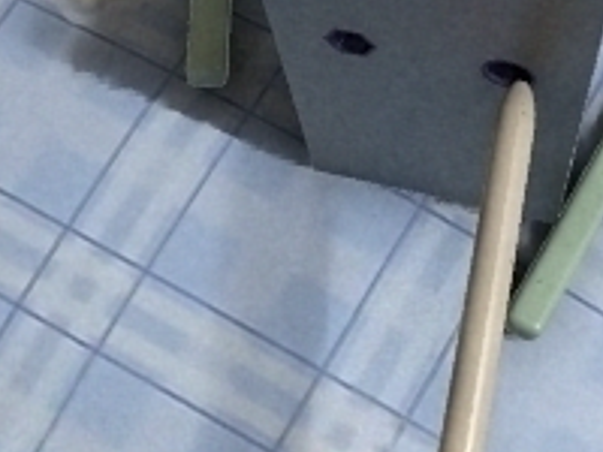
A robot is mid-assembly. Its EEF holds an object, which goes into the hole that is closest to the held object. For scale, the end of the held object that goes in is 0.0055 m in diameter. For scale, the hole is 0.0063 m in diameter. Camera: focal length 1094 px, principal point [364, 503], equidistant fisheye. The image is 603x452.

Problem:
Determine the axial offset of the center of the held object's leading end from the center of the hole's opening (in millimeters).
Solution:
0.3 mm
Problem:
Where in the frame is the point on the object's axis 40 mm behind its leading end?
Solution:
[473, 375]
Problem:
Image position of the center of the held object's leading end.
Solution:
[521, 80]
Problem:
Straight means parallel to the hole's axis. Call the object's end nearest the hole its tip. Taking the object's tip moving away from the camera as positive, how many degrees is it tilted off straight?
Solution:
-7°
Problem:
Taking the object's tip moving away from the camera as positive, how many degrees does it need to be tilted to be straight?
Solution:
7°
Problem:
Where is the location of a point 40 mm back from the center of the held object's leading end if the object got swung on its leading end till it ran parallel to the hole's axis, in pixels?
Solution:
[449, 363]
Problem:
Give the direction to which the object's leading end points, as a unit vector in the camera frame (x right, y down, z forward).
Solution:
[0.17, -0.98, -0.04]
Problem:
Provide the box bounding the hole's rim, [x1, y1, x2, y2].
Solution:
[485, 62, 532, 87]
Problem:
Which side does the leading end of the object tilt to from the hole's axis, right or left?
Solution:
left
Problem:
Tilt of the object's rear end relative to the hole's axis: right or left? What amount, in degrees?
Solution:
right, 5°
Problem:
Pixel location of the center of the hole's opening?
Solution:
[509, 75]
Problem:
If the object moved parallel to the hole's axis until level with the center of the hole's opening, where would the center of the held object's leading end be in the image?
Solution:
[521, 79]
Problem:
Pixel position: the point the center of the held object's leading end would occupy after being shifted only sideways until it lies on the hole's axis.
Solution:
[508, 76]
